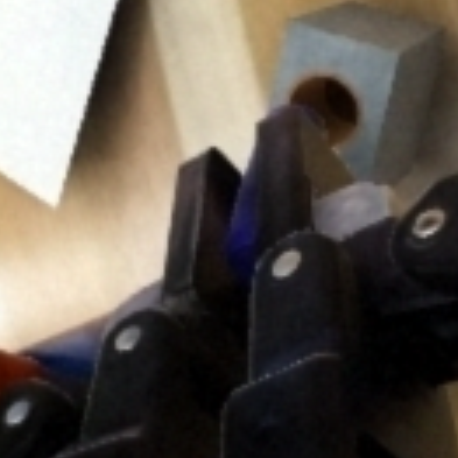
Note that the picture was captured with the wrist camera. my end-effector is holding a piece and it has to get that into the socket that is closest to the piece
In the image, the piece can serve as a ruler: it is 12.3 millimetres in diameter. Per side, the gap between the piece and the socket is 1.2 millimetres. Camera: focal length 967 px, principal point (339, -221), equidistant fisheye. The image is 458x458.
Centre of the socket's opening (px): (323, 112)
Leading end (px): (293, 132)
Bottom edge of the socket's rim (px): (323, 147)
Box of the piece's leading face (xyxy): [260, 102, 326, 161]
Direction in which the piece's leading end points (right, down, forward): [0.06, -0.08, 0.99]
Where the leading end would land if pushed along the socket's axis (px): (323, 114)
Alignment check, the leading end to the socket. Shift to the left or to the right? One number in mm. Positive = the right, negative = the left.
-0.1
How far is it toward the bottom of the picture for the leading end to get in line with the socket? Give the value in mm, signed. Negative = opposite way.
-0.6
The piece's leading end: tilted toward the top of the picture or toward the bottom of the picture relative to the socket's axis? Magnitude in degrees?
Hard to tell from this view: probably between 25° up and 7° down. A closer look or another angle would help.
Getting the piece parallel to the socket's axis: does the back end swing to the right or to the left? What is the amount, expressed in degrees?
Hard to tell from this view: somewhere between 39° left and 6° left. A closer look or another angle would help.
